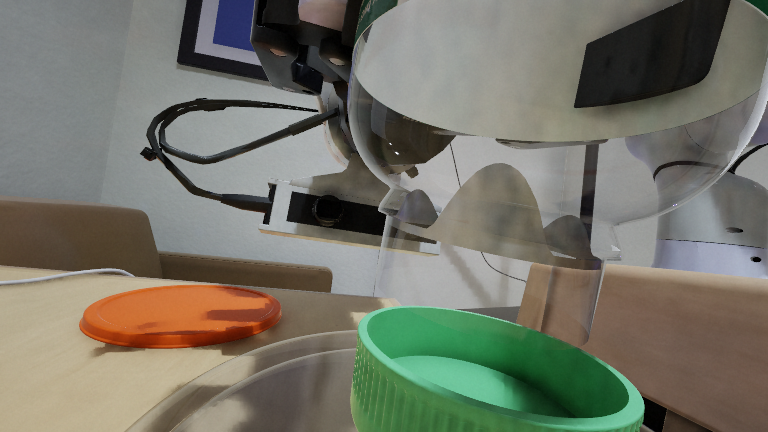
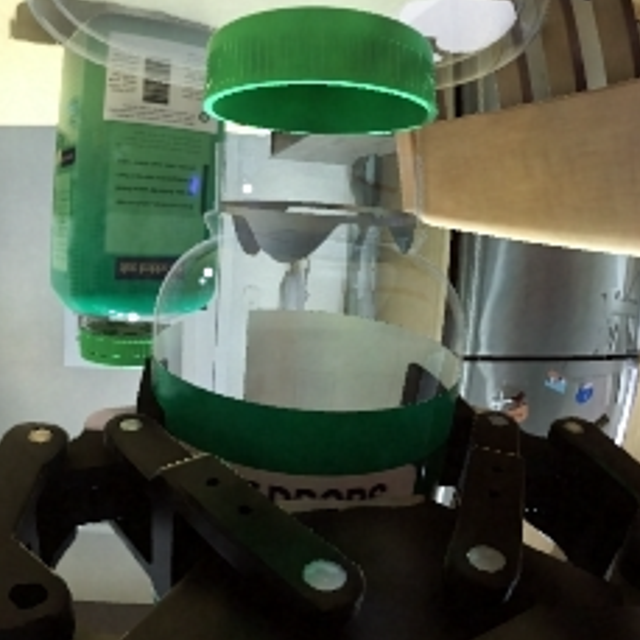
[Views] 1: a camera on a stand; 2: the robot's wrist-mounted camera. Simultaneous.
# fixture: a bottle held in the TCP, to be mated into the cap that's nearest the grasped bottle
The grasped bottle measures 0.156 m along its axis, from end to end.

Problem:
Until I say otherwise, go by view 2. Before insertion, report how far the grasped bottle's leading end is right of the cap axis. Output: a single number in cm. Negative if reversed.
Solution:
+0.02
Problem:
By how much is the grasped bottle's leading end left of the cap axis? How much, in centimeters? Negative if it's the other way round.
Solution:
-0.02
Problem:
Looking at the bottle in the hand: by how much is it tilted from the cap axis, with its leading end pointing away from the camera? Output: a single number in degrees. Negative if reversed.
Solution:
-6
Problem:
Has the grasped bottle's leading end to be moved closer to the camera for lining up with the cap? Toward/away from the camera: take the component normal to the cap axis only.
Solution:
No
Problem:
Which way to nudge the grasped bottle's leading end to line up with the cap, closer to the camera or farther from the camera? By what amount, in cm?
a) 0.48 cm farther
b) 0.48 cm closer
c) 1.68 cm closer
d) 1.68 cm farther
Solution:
a
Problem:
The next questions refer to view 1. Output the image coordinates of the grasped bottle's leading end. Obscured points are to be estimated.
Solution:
(471, 295)
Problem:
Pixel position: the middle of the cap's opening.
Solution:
(479, 344)
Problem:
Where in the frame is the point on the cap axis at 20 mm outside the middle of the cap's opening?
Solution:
(489, 261)
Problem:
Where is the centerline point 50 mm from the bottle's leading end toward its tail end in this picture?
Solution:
(512, 100)
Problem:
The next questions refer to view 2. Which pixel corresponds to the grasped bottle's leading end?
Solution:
(319, 148)
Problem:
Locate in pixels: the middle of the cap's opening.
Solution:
(320, 111)
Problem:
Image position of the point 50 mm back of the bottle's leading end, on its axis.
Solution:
(307, 345)
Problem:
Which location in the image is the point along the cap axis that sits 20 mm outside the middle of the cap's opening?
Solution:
(317, 188)
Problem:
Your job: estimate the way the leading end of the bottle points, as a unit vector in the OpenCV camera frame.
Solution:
[0.02, -0.97, -0.23]
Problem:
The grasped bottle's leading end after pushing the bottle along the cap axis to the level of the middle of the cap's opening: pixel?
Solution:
(321, 107)
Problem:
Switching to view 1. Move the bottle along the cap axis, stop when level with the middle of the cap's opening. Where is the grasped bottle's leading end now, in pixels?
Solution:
(466, 336)
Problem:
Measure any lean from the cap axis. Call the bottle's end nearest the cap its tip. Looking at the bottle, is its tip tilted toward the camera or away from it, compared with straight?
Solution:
away
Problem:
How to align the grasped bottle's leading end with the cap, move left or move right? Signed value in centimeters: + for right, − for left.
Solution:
+0.34
